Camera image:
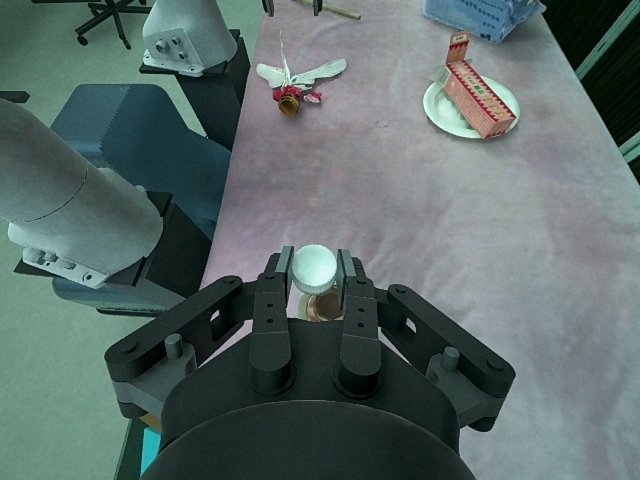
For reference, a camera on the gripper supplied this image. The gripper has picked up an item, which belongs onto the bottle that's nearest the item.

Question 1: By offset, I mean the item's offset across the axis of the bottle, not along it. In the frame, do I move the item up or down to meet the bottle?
down

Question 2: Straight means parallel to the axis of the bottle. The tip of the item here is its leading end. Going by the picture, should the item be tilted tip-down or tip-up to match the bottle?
tip-up

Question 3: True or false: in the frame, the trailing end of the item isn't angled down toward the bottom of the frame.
True

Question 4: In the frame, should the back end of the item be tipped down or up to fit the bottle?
down

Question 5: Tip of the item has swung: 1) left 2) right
1

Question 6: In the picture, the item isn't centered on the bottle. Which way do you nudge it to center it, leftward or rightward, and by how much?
Rightward, 10.2 mm

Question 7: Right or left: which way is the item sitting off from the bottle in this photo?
left

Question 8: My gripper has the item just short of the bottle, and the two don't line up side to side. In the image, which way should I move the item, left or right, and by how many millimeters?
Right, 10.2 mm
